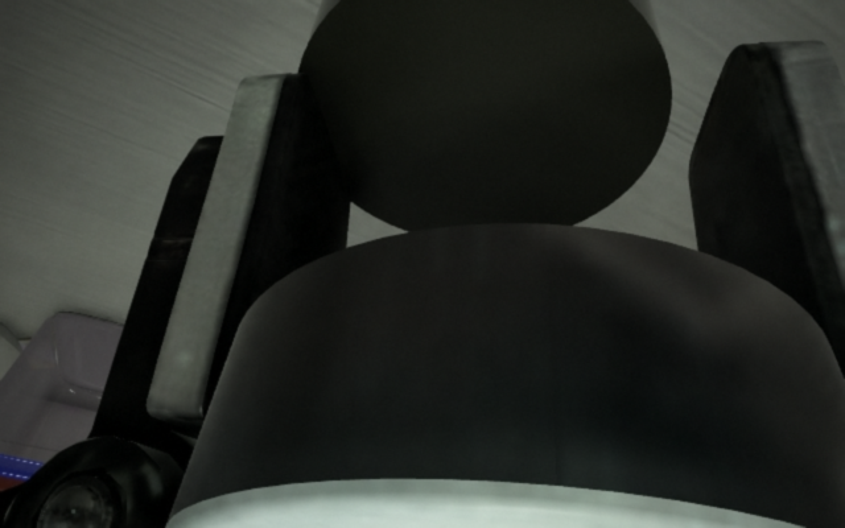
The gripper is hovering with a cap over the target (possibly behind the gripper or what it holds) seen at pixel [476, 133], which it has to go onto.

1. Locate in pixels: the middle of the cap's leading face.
(510, 411)
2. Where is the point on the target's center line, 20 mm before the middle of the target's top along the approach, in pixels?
(469, 284)
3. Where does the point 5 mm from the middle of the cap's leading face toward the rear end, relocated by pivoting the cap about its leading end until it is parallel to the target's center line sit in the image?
(510, 481)
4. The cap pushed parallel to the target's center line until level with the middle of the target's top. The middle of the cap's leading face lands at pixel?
(510, 111)
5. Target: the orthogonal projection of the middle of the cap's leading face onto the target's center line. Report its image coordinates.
(462, 423)
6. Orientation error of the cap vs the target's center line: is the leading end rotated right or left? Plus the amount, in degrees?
Right, 1°
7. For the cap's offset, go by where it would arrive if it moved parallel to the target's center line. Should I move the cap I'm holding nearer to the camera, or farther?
I should move it farther.
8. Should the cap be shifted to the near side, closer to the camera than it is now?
No
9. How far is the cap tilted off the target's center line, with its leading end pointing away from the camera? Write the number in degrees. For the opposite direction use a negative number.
4
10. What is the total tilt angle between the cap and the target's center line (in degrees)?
4°
